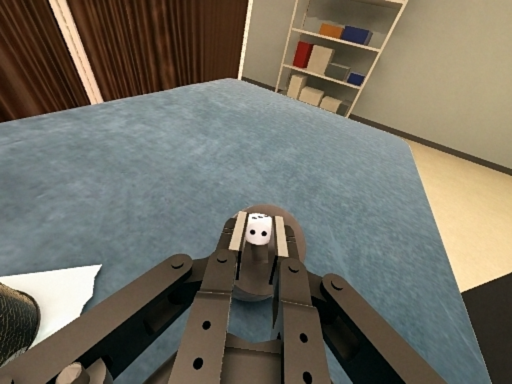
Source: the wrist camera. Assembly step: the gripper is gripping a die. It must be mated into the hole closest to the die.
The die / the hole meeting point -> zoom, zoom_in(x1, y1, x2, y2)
zoom_in(180, 150, 310, 280)
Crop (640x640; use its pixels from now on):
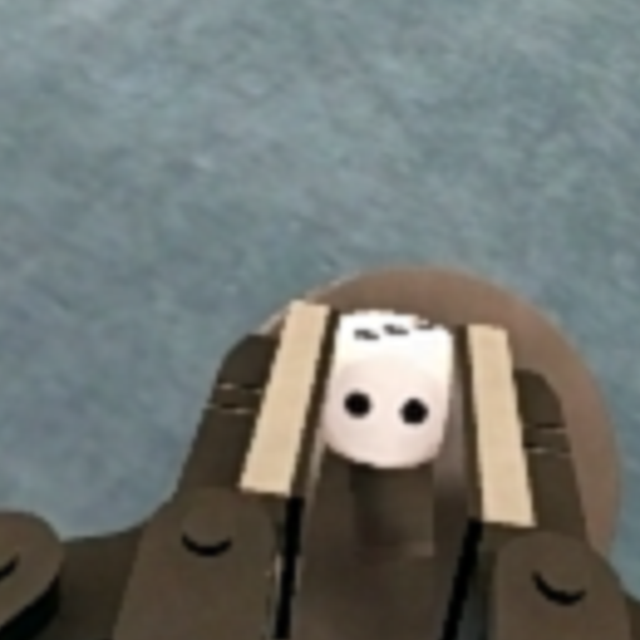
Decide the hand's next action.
Tilt the die's back end 13.8 degrees right and 16.9 degrees up in the image, pivoting on its leading end. Twist it 10.9 degrees counterclockwise, as seen from its back end. Shift the die 0.0082 m right and 0.0194 m down in the image. Then guide it straight in.
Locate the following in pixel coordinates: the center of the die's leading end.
[388, 366]
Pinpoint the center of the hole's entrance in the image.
[420, 485]
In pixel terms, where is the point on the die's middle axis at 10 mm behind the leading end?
[387, 390]
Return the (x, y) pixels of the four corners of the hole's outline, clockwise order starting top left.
[346, 421], [479, 407], [492, 547], [357, 567]
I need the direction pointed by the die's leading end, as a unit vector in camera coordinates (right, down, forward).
[0.04, -0.16, 0.99]
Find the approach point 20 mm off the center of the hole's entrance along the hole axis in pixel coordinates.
[457, 508]
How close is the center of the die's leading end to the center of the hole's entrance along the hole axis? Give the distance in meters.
Unclear at this size: probably 0.0050 to 0.0220 m. A closer look would help.
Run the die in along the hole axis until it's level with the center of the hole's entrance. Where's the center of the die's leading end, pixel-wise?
[370, 363]
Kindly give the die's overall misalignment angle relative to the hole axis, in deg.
22.1
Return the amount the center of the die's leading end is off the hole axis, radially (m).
0.0210
